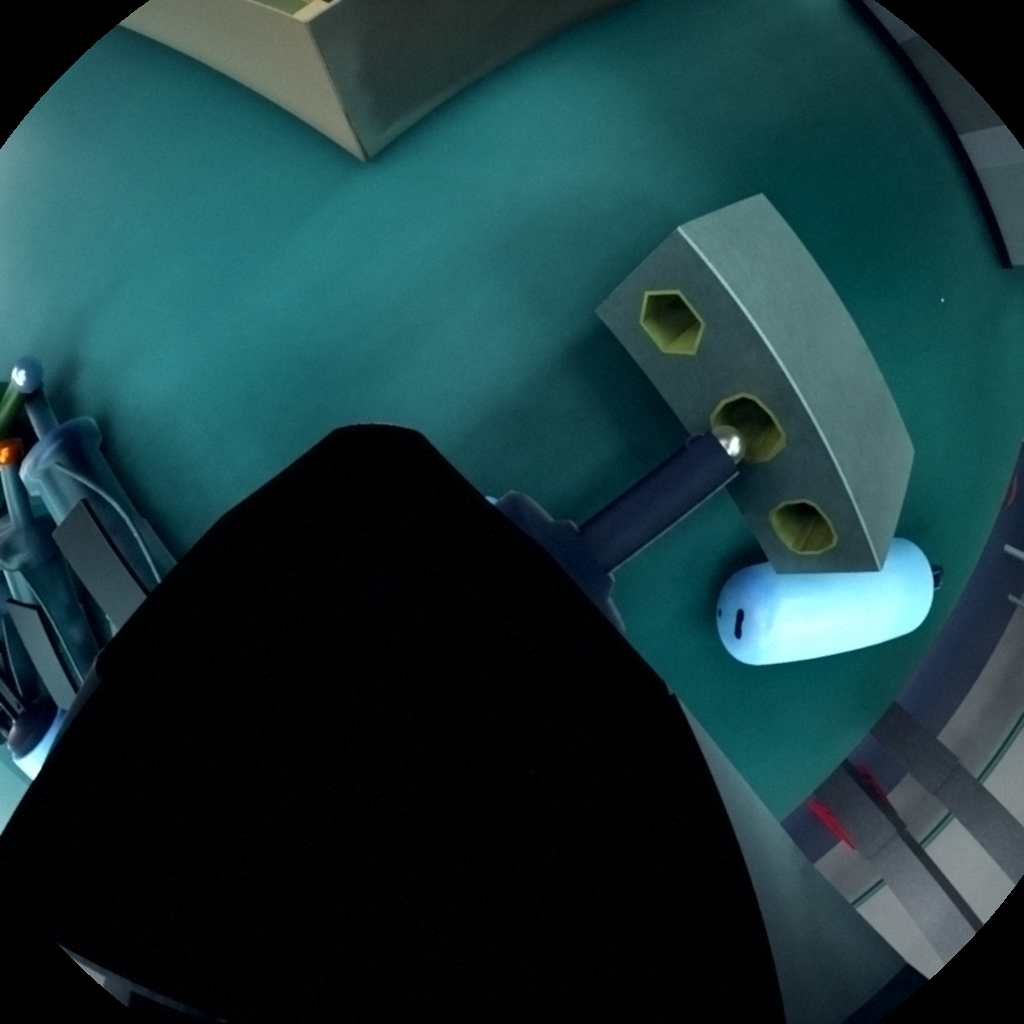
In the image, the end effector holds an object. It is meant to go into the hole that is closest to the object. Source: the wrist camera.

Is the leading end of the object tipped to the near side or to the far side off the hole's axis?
Near side
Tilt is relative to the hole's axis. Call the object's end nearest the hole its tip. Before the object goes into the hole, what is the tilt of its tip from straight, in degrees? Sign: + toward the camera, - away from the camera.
+27°
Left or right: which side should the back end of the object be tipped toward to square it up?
Right
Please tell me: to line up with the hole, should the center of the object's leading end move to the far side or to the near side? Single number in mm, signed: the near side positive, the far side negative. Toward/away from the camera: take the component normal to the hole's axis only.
-0.2
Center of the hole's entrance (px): [746, 430]
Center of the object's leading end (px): [740, 433]
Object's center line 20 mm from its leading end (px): [658, 500]
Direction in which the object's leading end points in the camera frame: [0.77, -0.61, -0.20]
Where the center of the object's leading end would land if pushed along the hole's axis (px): [745, 427]
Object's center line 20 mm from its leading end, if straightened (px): [686, 502]
